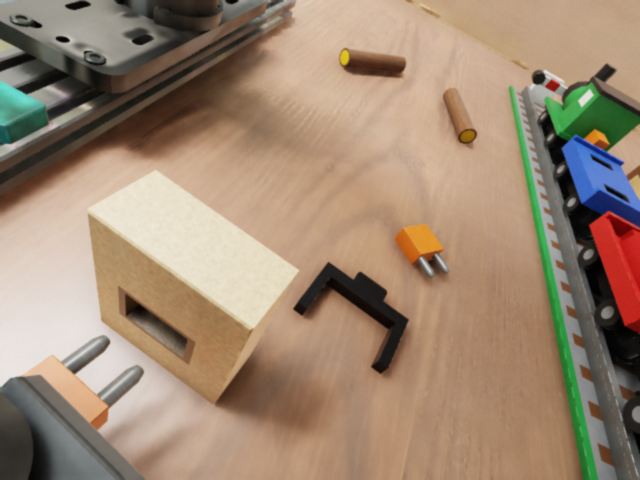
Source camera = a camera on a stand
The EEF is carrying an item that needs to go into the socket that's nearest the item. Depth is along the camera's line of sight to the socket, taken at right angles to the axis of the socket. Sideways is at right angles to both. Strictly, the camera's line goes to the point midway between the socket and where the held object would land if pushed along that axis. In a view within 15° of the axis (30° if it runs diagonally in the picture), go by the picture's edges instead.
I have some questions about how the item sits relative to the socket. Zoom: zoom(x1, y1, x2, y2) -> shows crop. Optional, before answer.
zoom(80, 250, 270, 440)
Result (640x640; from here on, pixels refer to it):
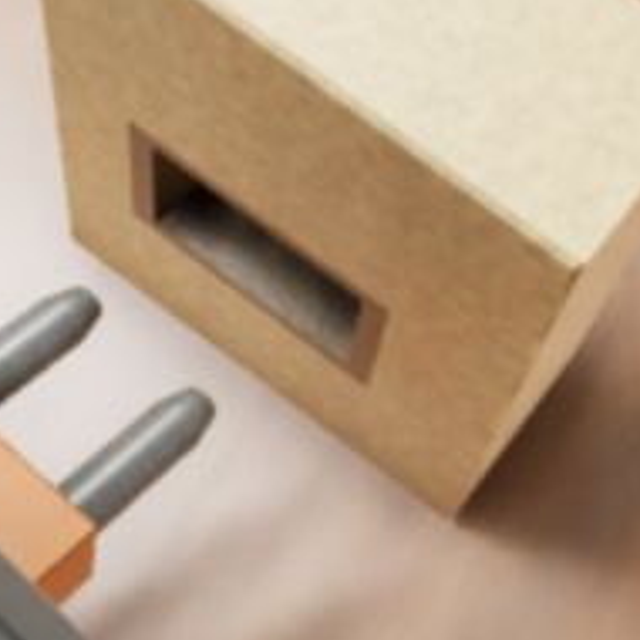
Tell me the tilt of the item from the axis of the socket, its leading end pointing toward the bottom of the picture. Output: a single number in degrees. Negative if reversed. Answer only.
5
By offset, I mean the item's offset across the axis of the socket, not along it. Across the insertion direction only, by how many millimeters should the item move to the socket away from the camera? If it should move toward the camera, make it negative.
+5.5 mm
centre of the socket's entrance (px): (253, 259)
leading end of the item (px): (147, 349)
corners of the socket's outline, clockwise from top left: (152, 146), (362, 301), (346, 365), (154, 222)
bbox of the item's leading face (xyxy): [74, 280, 221, 417]
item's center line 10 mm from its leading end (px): (47, 429)
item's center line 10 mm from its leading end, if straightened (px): (53, 437)
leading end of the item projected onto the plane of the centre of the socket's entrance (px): (262, 240)
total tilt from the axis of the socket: 6°
